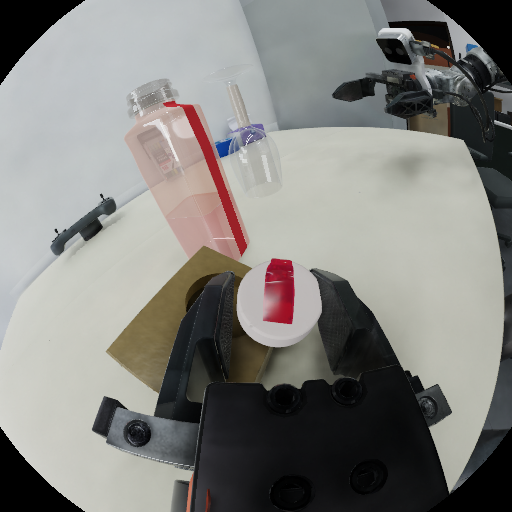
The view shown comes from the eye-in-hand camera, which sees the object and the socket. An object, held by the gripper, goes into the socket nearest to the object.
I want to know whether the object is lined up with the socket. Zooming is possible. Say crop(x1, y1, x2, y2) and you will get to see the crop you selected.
crop(110, 210, 410, 510)
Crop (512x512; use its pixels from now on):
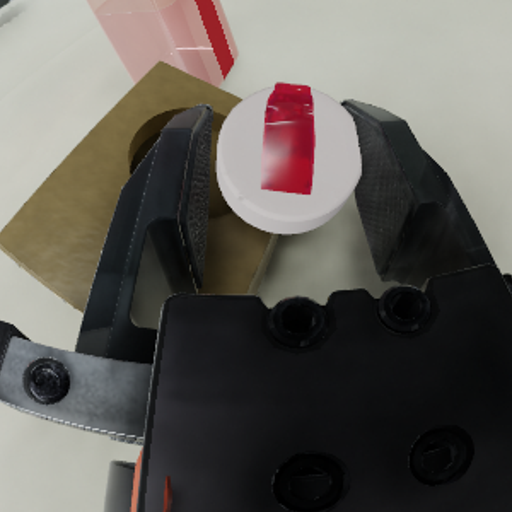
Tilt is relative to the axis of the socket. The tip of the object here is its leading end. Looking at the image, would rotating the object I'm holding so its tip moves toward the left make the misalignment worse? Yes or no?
No
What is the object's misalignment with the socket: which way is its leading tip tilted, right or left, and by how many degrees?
Right, 7 degrees
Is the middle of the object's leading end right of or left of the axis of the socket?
right
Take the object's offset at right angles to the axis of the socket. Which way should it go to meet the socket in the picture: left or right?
Left
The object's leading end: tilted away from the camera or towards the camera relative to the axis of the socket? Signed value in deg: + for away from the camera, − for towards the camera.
+17
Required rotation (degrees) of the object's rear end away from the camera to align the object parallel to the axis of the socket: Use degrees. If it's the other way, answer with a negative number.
+17
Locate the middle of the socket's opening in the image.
(195, 158)
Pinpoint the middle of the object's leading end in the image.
(286, 165)
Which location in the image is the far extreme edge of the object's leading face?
(301, 106)
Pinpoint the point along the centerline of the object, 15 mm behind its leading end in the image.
(292, 145)
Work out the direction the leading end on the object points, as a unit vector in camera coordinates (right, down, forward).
[-0.01, 0.54, 0.84]
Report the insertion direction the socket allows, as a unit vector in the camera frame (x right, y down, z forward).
[-0.21, 0.71, 0.67]
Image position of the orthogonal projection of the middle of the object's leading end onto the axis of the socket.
(199, 139)
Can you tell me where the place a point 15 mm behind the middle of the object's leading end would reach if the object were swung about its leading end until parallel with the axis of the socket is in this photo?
(303, 133)
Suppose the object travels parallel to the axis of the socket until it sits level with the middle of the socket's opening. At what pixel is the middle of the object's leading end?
(277, 182)
